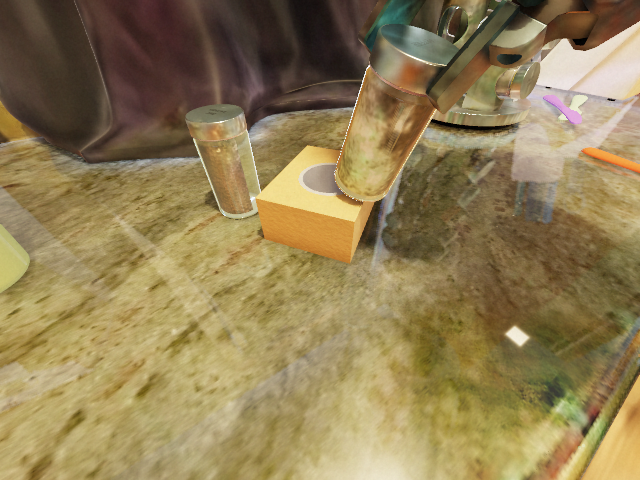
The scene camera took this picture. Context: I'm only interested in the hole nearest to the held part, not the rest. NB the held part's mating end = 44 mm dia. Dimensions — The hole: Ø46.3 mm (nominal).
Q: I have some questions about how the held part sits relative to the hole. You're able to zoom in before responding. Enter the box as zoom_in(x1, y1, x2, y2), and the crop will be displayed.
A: zoom_in(260, 0, 570, 310)
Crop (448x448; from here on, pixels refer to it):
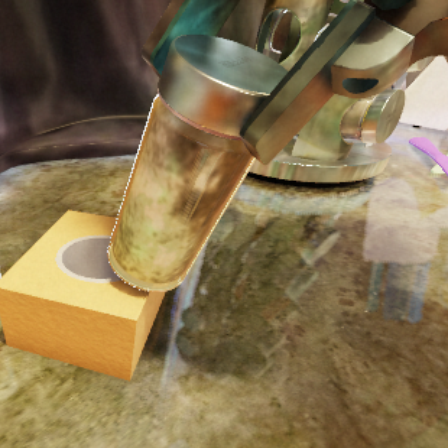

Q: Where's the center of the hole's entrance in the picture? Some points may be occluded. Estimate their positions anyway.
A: (100, 256)

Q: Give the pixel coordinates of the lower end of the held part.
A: (145, 263)

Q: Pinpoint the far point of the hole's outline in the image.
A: (103, 237)

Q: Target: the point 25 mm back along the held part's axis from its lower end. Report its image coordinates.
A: (162, 226)

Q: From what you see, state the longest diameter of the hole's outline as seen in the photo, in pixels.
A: 78

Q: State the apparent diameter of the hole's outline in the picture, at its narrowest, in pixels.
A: 41

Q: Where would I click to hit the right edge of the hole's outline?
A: (140, 258)

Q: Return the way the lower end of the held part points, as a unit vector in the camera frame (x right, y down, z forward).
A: [-0.19, 0.53, 0.83]

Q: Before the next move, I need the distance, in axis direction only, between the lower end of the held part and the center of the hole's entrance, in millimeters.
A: 6.4

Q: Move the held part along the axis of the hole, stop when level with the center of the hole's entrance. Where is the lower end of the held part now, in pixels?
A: (144, 273)

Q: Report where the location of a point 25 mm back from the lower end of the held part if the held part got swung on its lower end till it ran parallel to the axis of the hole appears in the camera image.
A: (150, 219)

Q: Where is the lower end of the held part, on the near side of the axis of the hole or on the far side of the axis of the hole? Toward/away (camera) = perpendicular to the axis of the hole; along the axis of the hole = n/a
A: Near side

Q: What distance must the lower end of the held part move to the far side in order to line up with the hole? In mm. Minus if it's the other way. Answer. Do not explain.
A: 15.8

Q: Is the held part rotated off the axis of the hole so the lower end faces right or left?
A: Left

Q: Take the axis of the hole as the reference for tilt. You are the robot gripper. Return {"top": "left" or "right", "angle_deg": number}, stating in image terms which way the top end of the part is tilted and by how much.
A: {"top": "right", "angle_deg": 12.7}

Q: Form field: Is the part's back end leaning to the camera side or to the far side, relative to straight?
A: The back end leans 11.4° to the camera side.

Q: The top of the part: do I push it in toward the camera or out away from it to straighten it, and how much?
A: Out away from the camera, 11.4 degrees
